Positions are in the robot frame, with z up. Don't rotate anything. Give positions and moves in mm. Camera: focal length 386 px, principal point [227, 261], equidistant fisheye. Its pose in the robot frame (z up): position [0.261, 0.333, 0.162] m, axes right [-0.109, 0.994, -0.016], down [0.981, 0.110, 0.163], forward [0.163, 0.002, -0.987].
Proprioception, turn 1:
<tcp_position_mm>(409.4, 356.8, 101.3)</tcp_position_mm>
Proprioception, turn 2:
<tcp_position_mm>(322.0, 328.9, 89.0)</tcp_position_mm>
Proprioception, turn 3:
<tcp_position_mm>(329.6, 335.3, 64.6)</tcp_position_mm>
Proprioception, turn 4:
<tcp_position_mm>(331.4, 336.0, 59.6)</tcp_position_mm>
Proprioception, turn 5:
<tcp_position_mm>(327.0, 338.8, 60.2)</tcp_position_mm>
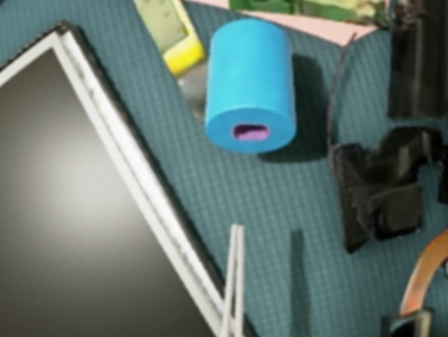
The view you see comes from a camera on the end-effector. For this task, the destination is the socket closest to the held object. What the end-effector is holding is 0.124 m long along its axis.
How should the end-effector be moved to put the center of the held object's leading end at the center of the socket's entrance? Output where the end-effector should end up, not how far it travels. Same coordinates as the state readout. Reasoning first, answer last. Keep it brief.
Now at (327.0, 338.8, 60.2)
Move by (-29.1, 0.8, -7.6)
x: 327.0 - 29.1 = 297.9
y: 338.8 + 0.8 = 339.6
z: 60.2 - 7.6 = 52.6
Answer: (297.9, 339.6, 52.6)
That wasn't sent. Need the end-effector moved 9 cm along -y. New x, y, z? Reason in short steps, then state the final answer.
Now at (327.0, 338.8, 60.2)
Move by (0.0, -90.0, 0.0)
x: 327.0 + 0.0 = 327.0
y: 338.8 - 90.0 = 248.8
z: 60.2 + 0.0 = 60.2
Answer: (327.0, 248.8, 60.2)
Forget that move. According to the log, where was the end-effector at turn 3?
(329.6, 335.3, 64.6)
